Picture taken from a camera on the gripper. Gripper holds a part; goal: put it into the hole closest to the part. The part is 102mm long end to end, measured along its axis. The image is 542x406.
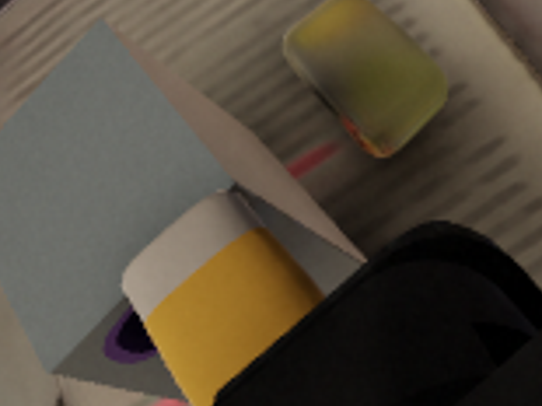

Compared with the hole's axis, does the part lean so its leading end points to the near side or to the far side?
near side

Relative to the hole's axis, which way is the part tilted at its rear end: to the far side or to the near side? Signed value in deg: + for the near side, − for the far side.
-11.2

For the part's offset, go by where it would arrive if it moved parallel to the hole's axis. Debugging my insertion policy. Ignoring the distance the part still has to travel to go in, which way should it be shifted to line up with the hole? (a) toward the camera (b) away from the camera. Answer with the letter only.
b

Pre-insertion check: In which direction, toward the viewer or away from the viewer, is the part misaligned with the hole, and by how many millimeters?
Toward the viewer, 19.7 mm

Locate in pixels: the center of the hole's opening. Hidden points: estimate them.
(186, 295)

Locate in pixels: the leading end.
(176, 235)

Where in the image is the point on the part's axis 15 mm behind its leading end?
(225, 305)

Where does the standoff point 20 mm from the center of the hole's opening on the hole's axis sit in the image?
(242, 374)

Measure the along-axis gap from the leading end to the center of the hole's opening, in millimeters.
1.4

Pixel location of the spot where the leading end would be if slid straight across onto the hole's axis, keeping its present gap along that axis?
(189, 300)

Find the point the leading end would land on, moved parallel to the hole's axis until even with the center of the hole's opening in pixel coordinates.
(172, 229)
